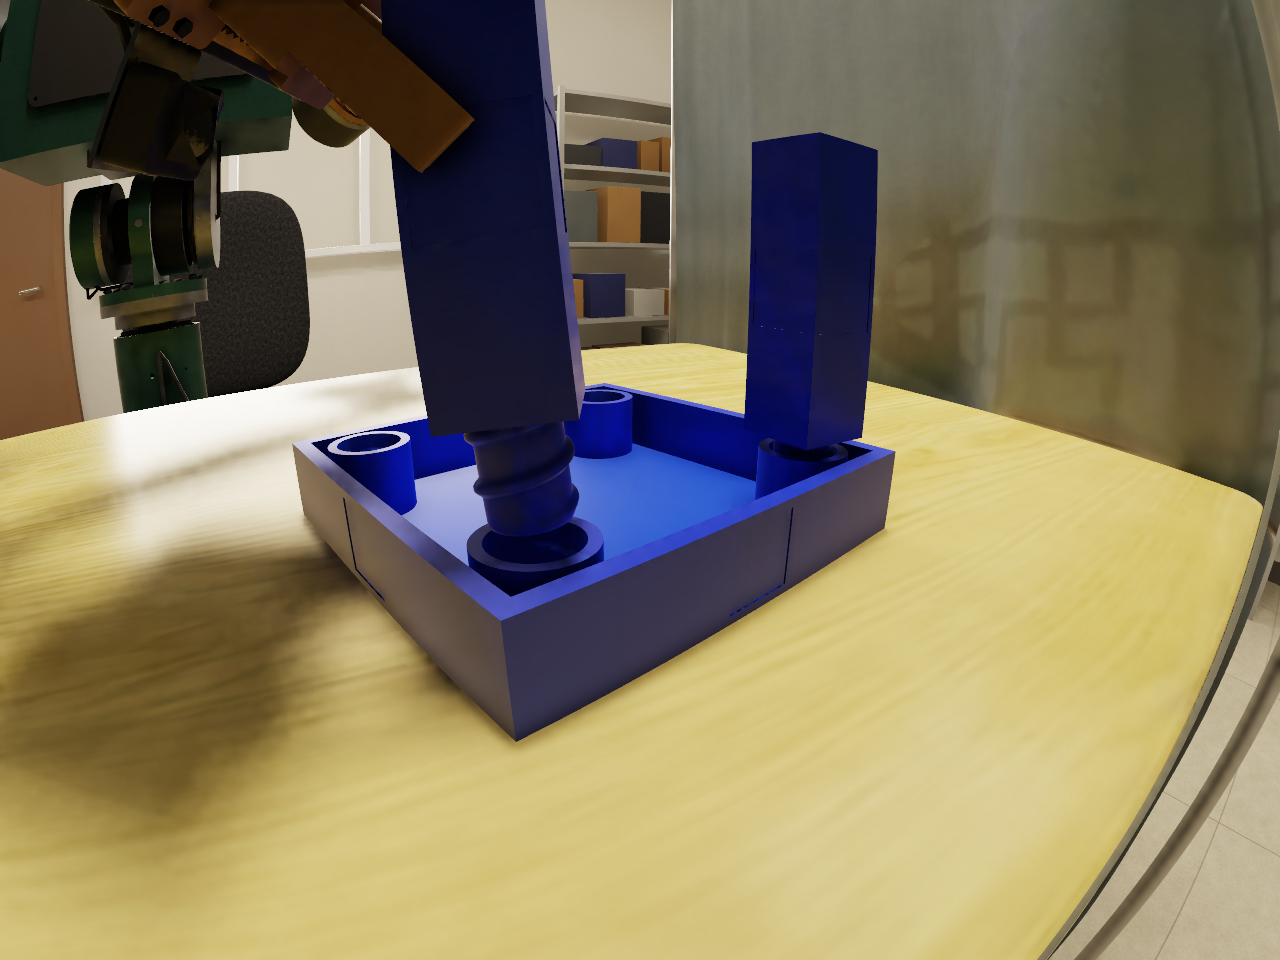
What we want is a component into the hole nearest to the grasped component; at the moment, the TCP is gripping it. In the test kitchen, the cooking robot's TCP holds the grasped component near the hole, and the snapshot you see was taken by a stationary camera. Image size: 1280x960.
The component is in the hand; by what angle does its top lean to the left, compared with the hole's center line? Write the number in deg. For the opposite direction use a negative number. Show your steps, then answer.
Leading end at [532, 518]
50 mm back along its center line: [498, 294]
If it were straight, that would be at [523, 291]
The difference has a component of 25.0 px to the left
At about 4.85 px/mm, that's 25.0 / 4.85 = 5.2 mm
Its top leans asin(5.2 / 50) = 6° that way, so its leading end points to the right
Answer: 6
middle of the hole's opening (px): [534, 539]
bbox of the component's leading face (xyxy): [488, 501, 576, 537]
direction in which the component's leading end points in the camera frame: [0.10, 0.94, 0.34]
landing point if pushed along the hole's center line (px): [533, 540]
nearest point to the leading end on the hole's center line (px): [533, 517]
